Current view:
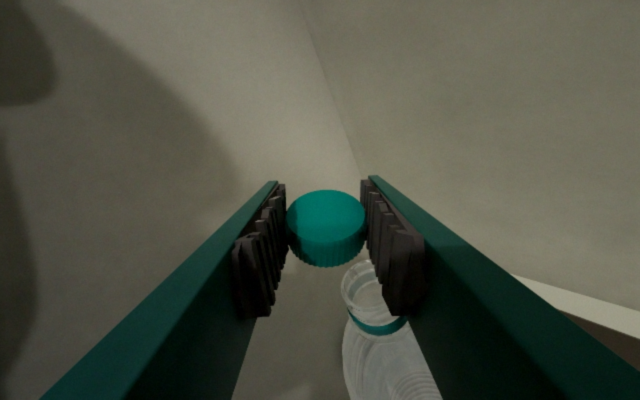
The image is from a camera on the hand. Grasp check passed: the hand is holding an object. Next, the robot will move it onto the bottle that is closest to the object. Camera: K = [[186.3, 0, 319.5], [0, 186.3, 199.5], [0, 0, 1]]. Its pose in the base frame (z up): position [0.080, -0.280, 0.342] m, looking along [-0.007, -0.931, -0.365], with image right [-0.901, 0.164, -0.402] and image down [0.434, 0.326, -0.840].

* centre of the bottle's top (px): (368, 280)
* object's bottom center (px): (326, 233)
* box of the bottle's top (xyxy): [340, 257, 400, 310]
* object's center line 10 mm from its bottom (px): (325, 215)
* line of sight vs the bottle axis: 42 degrees
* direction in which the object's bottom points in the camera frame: [0.06, 0.79, 0.61]
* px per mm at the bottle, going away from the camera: 1.8

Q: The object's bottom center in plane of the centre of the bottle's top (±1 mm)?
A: no
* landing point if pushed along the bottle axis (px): (351, 282)
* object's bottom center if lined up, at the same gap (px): (345, 229)

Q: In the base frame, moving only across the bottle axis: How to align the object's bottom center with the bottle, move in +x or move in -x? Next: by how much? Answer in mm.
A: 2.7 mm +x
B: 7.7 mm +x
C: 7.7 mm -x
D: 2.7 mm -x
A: C

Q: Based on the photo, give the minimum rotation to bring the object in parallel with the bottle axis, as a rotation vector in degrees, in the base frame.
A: [18, 17, 0]

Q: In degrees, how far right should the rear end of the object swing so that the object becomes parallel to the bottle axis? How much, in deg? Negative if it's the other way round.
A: -17

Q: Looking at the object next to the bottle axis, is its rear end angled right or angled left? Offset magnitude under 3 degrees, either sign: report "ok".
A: right

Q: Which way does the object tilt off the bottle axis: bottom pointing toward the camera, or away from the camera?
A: away

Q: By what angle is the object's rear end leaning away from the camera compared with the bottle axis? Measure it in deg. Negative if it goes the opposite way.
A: -18

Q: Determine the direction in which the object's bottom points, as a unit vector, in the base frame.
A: [0.29, -0.30, -0.91]

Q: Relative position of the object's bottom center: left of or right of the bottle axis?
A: left

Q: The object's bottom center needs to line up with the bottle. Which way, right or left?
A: right

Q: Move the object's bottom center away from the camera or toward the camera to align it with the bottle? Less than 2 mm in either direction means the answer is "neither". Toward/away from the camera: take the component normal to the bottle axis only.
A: toward

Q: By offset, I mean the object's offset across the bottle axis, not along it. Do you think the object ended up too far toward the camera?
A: No
